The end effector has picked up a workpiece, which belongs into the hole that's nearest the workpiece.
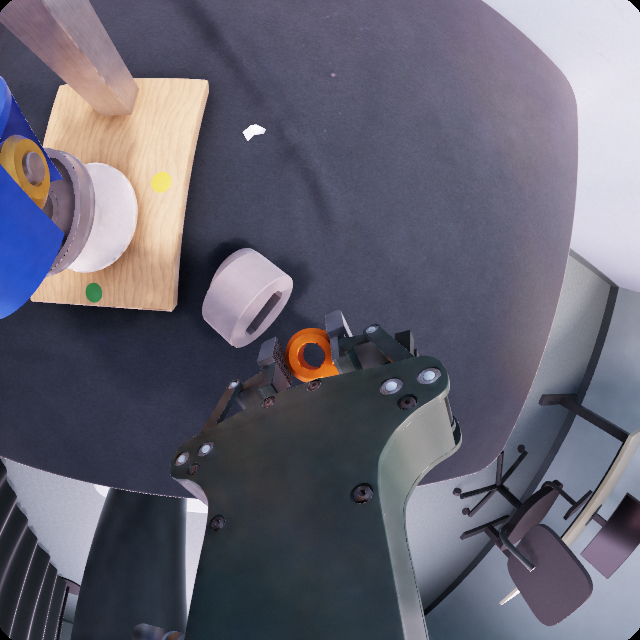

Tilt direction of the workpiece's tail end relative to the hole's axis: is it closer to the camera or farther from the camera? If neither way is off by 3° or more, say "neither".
neither
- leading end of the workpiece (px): (292, 338)
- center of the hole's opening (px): (263, 313)
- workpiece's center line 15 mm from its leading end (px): (316, 357)
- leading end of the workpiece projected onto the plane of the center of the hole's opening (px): (264, 314)
